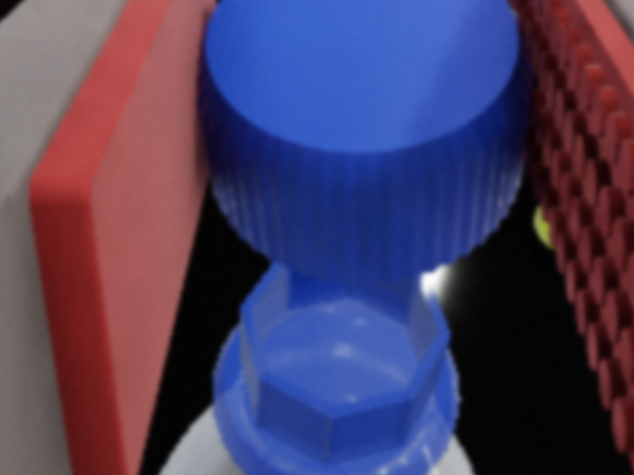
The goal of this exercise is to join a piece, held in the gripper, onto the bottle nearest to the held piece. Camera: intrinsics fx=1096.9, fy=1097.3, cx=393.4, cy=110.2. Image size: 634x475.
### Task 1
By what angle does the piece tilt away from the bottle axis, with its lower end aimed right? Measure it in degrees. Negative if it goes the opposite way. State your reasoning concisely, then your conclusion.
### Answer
Lower end at (366, 153)
10 mm back along its center line: (364, 81)
If it were straight, that would be at (375, 82)
The difference has a component of 11.3 px left
At about 11.03 px/mm, that's 11.3 / 11.03 = 1.0 mm
Its tail end leans asin(1.0 / 10) = 6° that way, so its lower end points right
=> +6
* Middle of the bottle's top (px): (345, 320)
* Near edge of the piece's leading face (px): (349, 284)
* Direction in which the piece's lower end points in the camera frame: [0.00, 0.68, 0.74]
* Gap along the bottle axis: 31.2 mm
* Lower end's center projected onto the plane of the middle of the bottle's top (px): (345, 322)
